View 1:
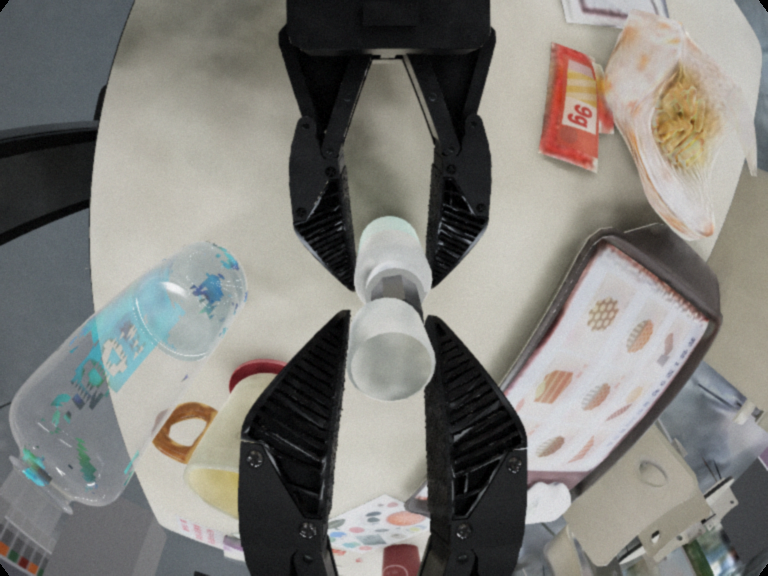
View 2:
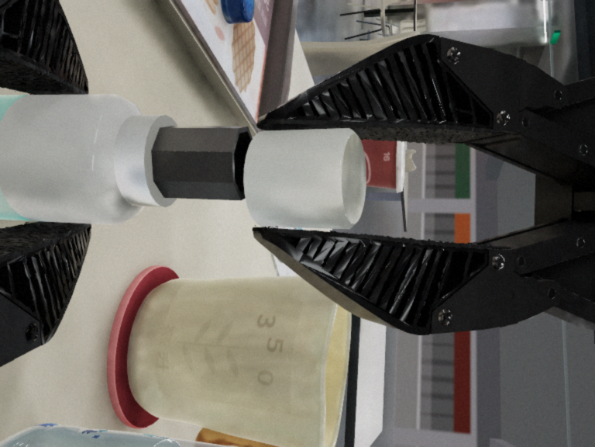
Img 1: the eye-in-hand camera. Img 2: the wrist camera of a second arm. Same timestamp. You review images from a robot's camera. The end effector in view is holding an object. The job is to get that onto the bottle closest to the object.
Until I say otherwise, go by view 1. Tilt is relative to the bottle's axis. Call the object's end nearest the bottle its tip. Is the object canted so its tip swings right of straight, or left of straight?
Left
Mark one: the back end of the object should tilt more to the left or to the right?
left
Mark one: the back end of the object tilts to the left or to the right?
right
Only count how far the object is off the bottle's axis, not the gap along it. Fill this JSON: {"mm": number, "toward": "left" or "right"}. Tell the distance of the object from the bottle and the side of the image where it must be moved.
{"mm": 4.4, "toward": "right"}
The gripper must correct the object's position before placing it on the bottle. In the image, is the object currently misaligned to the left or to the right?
To the left
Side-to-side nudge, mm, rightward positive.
4.4 mm
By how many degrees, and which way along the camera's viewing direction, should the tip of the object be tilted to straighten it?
8.2° toward the camera
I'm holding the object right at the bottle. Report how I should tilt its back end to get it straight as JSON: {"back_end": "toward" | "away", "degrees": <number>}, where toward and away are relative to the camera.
{"back_end": "away", "degrees": 8.2}
